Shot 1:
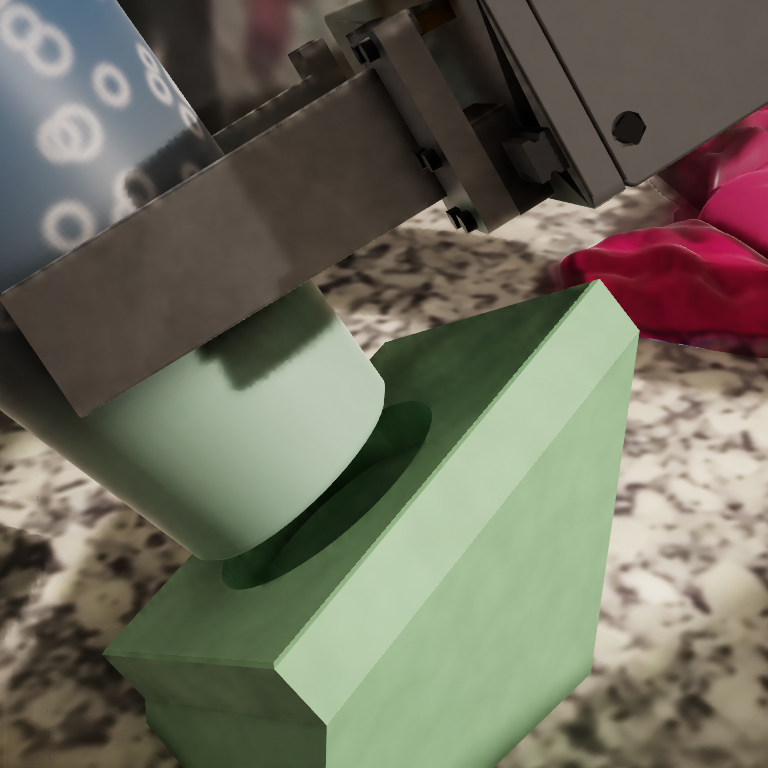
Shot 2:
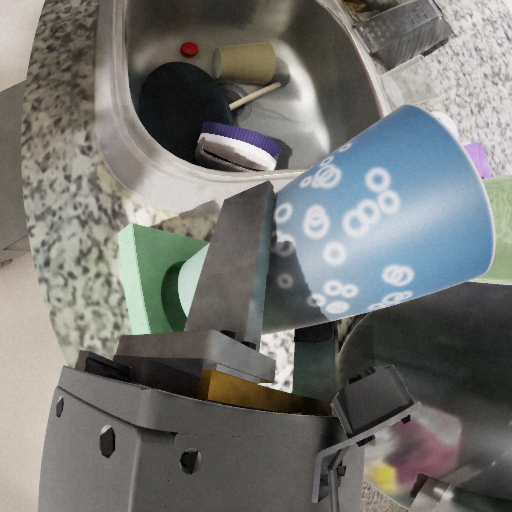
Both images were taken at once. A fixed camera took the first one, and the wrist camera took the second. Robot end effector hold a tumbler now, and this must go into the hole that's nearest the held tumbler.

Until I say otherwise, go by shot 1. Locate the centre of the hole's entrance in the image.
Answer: [325, 491]
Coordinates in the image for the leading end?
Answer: [294, 471]
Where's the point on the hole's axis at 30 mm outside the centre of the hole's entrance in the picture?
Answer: [233, 386]
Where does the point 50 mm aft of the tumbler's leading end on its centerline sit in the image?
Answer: [128, 300]
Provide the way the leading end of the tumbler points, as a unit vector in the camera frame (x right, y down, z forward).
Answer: [0.65, 0.71, 0.28]
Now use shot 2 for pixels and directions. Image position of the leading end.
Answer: [208, 299]
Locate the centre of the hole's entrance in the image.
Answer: [196, 304]
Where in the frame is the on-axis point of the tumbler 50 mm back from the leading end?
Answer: [279, 267]
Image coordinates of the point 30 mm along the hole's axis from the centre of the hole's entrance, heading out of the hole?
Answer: [235, 289]
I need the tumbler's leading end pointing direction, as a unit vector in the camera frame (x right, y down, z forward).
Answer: [-0.83, 0.41, 0.38]
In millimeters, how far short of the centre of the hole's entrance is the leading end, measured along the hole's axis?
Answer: 7.1 mm
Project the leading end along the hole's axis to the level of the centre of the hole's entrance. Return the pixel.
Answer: [200, 302]
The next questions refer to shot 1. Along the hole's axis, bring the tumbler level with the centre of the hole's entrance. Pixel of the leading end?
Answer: [315, 495]
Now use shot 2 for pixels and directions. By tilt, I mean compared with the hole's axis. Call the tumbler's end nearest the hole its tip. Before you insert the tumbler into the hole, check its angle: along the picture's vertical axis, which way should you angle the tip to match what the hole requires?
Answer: Up
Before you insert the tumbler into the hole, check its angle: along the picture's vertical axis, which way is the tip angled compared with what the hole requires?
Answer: Down
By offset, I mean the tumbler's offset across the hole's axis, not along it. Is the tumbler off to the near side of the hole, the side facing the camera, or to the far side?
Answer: far
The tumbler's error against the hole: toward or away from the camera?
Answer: Away
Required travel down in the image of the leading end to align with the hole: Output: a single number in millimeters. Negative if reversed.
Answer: 0.1
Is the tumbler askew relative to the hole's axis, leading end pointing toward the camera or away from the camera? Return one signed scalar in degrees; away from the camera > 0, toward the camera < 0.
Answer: -1
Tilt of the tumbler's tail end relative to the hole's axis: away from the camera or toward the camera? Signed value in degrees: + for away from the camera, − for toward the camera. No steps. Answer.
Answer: 1
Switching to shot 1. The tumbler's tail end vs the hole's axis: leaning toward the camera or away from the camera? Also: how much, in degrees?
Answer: 0°
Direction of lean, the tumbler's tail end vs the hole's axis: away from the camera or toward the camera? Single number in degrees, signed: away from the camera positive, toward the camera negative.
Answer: 0
